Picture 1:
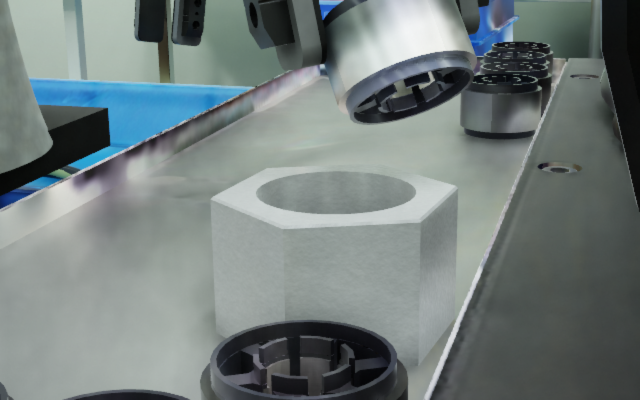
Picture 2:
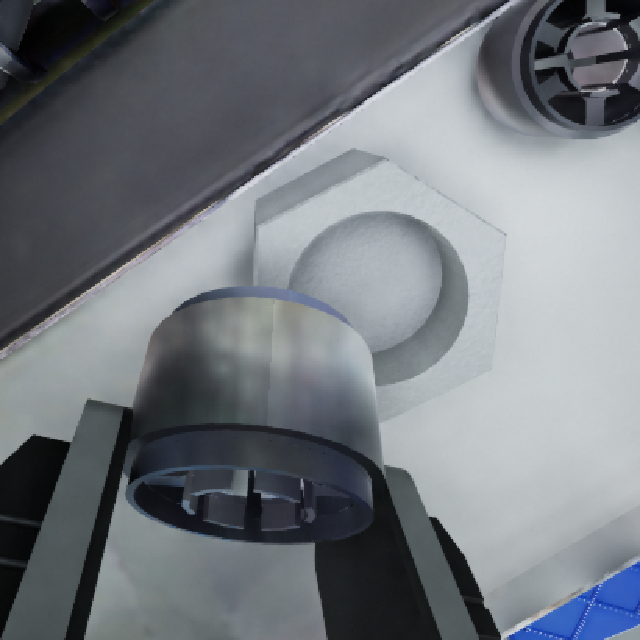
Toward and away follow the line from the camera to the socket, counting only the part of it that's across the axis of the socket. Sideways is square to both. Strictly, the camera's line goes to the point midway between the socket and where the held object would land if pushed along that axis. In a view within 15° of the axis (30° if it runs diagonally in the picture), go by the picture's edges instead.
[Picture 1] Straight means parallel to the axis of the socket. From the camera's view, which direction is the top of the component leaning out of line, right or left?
Left
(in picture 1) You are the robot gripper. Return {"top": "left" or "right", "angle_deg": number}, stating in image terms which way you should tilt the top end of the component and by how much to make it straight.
{"top": "right", "angle_deg": 18.1}
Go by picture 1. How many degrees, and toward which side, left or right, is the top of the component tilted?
18.1 degrees, left
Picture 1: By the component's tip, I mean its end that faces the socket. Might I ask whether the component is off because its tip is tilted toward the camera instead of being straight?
Yes
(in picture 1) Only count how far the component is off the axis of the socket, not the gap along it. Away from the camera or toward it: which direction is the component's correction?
Toward the camera.
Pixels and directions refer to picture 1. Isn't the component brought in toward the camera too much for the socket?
No
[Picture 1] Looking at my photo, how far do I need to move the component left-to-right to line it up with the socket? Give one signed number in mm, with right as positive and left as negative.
-18.2 mm
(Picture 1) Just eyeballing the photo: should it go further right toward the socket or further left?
It should go further left.
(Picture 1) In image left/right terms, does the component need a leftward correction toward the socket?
Yes
